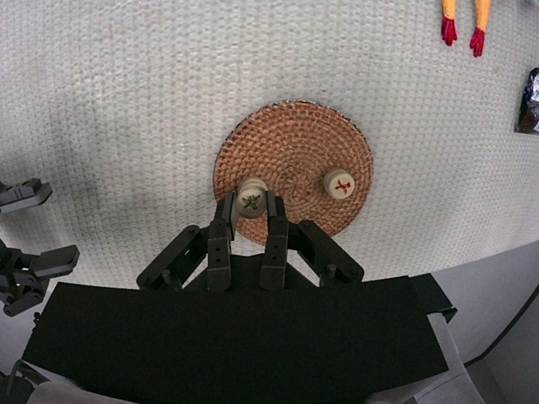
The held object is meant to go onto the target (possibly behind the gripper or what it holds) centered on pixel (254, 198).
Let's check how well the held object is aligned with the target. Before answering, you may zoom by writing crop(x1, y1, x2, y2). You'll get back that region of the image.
crop(210, 150, 310, 250)
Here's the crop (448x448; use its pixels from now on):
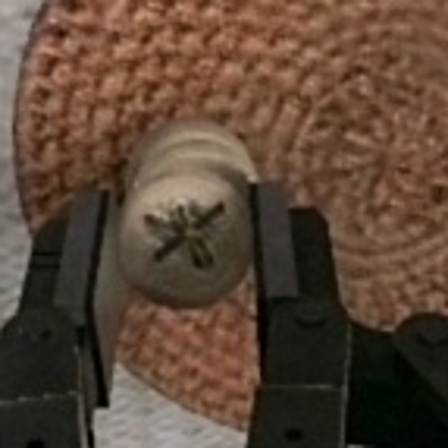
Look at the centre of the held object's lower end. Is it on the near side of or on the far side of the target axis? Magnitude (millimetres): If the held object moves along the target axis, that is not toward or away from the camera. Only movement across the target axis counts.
near side, 0.6 mm
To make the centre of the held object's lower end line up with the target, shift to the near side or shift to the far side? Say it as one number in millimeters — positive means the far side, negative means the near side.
0.6
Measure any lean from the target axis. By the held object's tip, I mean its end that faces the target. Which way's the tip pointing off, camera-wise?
Away from the camera.
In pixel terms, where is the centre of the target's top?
(198, 215)
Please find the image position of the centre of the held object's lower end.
(184, 232)
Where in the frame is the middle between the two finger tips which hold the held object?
(183, 247)
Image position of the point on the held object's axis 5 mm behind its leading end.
(183, 240)
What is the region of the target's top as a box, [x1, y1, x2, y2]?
[134, 156, 263, 270]
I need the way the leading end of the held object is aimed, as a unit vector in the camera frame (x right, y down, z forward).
[-0.03, -0.29, 0.96]
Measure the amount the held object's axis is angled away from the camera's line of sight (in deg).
17°
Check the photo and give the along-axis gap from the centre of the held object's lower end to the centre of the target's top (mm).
7.1 mm
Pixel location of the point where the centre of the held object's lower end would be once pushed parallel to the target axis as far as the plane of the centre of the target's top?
(183, 214)
